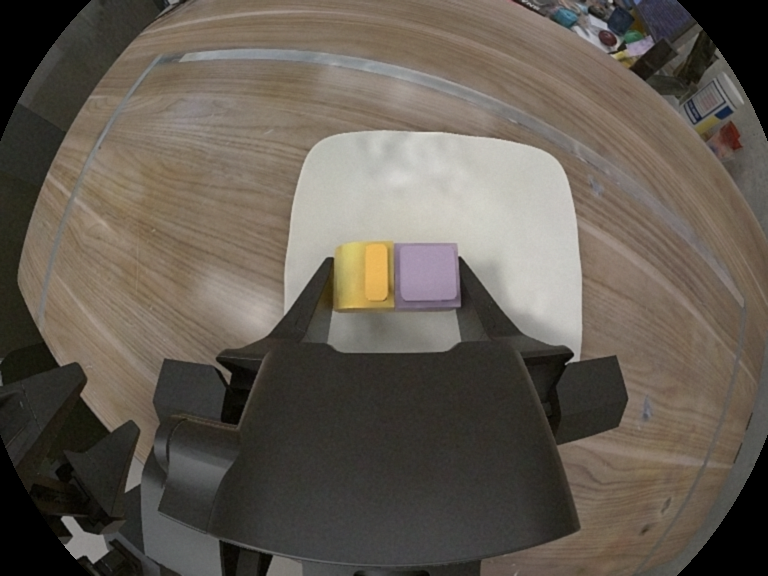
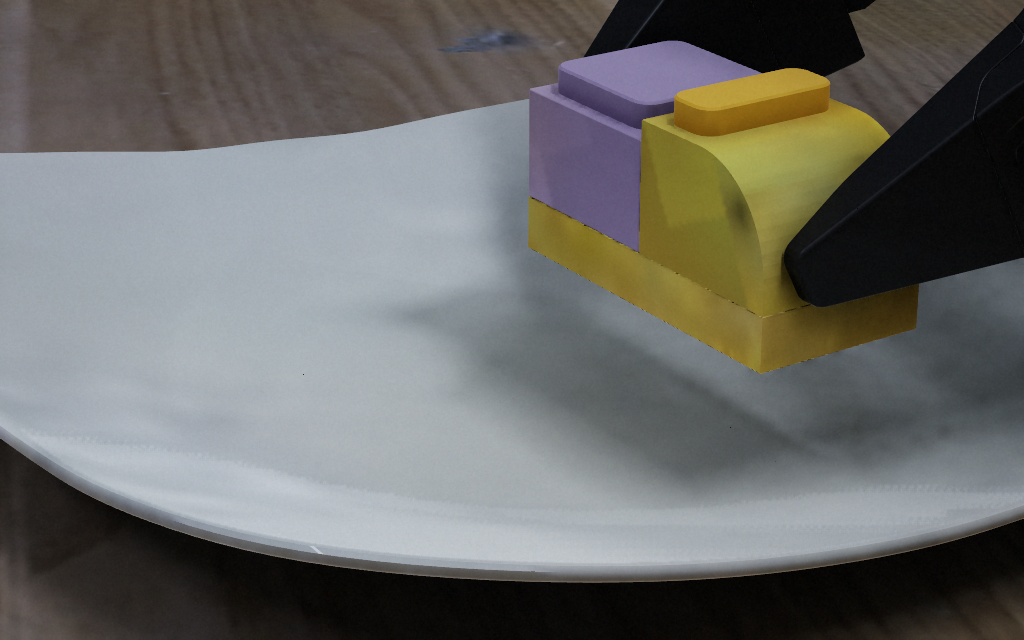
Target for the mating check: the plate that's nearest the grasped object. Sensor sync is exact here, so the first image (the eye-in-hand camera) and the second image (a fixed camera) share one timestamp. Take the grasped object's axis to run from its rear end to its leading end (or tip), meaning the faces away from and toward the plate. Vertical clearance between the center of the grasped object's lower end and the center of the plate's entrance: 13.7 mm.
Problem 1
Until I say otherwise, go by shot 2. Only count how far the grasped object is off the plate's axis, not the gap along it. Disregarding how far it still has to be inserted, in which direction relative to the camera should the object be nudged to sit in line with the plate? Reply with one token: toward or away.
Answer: away

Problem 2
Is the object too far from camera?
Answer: No

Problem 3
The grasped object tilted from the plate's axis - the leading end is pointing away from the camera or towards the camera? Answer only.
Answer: away

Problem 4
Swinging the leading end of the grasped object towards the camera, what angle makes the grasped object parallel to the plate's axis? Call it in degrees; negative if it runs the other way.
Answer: 3

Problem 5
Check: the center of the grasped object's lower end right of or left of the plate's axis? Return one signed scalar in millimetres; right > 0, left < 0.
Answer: 28

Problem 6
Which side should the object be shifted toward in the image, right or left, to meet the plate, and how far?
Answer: Left, 28 mm
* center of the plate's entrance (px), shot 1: (447, 272)
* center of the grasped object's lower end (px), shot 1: (393, 285)
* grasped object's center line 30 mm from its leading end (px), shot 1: (394, 274)
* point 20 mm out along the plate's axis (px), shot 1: (454, 267)
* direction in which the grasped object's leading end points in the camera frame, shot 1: [0.03, 0.16, 0.99]
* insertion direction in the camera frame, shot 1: [0.02, 0.09, 1.00]
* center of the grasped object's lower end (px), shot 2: (714, 287)
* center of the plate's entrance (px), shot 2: (547, 307)
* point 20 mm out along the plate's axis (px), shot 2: (554, 199)
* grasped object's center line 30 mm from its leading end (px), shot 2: (720, 115)
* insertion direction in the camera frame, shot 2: [-0.05, 0.94, 0.34]
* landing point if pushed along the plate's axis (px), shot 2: (708, 363)
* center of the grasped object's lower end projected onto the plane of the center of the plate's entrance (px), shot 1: (393, 287)

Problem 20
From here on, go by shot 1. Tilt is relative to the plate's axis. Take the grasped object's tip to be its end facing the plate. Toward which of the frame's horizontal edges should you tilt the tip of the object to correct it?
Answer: Toward the top edge

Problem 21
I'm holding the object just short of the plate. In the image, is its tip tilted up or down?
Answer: Down
